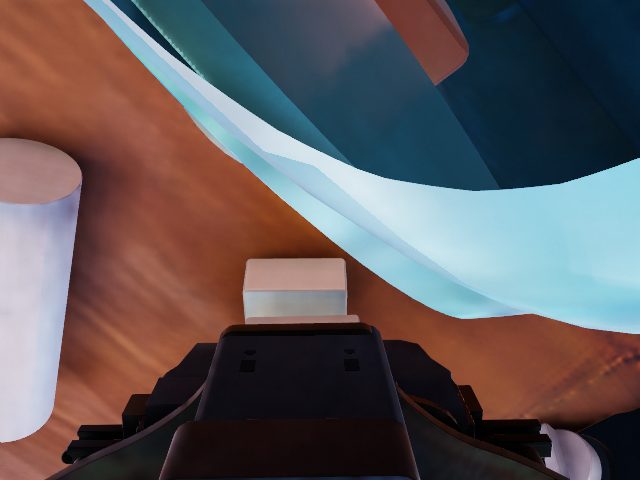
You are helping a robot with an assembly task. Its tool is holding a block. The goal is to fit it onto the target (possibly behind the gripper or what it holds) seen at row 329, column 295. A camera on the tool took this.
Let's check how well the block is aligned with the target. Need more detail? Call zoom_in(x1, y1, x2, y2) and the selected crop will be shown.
zoom_in(180, 230, 410, 460)
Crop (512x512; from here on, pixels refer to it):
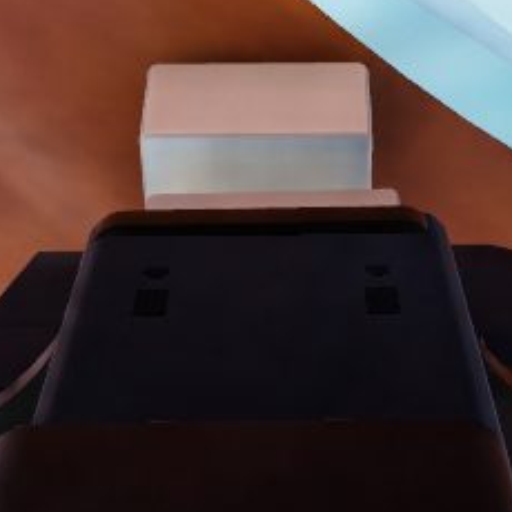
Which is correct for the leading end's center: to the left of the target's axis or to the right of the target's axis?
Right
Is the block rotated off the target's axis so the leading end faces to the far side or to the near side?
Far side
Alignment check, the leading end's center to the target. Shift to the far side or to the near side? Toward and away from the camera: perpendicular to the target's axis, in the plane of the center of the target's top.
Near side
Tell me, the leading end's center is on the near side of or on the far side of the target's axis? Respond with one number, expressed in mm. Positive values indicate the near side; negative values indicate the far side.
-2
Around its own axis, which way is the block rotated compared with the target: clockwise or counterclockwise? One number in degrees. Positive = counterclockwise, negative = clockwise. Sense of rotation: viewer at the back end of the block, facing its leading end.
1
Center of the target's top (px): (258, 222)
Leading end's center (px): (275, 299)
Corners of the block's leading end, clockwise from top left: (146, 192), (398, 186), (399, 402), (156, 408)
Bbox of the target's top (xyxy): [137, 133, 374, 304]
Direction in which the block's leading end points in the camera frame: [-0.02, -0.24, 0.97]
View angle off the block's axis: 24°
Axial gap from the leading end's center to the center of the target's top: 11 mm
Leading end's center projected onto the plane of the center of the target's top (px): (276, 236)
